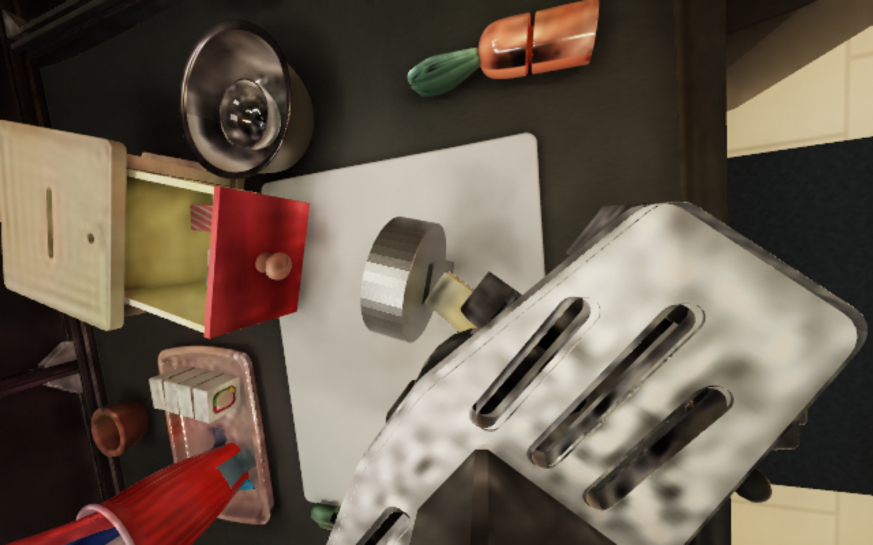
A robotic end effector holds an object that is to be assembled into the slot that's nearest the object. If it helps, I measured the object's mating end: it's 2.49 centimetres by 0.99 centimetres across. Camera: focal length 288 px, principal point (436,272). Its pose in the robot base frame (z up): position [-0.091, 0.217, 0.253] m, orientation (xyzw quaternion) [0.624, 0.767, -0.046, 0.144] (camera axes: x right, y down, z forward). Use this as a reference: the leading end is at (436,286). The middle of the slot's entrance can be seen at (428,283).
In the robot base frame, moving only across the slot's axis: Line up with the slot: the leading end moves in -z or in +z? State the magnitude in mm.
Hard to tell from this view: probably between 2.0 mm -z and 9.0 mm +z. A closer look or another angle would help.

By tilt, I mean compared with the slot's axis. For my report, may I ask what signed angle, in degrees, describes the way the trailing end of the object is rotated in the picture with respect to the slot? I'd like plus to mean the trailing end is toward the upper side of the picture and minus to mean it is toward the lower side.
-24°

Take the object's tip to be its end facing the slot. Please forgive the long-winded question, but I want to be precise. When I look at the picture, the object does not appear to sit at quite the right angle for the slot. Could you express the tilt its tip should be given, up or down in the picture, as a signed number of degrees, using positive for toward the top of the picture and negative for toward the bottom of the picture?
-24°

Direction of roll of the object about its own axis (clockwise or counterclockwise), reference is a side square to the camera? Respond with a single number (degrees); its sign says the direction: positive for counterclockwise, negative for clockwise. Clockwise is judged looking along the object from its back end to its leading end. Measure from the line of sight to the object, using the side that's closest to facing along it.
18

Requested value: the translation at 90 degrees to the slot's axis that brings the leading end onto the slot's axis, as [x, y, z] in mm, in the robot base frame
[-1.5, 0.0, 4.3]

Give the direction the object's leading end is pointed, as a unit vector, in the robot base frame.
[-0.39, -0.91, -0.13]

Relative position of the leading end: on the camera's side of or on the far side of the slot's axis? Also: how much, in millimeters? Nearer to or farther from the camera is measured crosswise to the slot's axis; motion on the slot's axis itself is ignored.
Unclear from this view: somewhere between 1.0 mm to the camera's side and 13.0 mm to the far side. I'd look again from closer, or from another side.
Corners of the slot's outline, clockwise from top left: (428,264), (434,262), (427,300), (421,304)
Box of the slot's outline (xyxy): [421, 262, 434, 304]
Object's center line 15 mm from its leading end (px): (454,300)
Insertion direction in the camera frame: [-0.94, -0.22, 0.25]
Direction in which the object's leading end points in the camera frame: [-0.76, -0.59, 0.28]
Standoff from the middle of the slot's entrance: 5.1 mm
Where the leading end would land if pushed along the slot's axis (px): (429,284)
